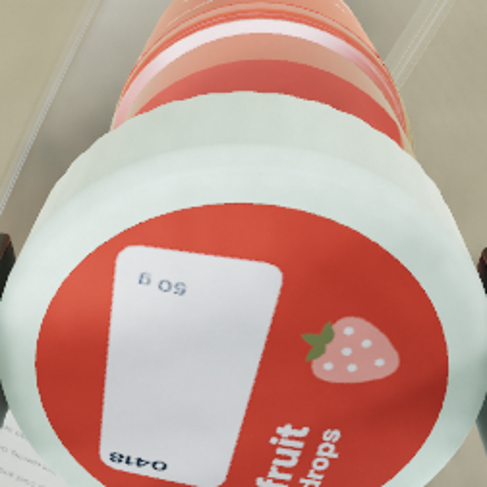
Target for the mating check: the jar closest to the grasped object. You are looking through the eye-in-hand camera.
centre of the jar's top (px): [262, 220]
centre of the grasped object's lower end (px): [245, 302]
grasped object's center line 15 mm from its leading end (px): [243, 376]
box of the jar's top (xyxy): [98, 60, 424, 354]
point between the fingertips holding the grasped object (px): [244, 270]
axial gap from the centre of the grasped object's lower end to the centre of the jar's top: 18.1 mm
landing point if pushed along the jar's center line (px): [245, 235]
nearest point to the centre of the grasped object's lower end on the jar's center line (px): [265, 285]
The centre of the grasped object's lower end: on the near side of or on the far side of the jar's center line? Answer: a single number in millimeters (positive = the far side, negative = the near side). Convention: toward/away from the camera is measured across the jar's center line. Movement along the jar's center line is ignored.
2.5
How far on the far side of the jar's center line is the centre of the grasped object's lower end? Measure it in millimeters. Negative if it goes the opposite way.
2.5
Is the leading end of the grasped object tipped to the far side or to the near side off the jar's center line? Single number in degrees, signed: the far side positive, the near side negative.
0
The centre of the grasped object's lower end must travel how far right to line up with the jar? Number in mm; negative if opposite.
2.5
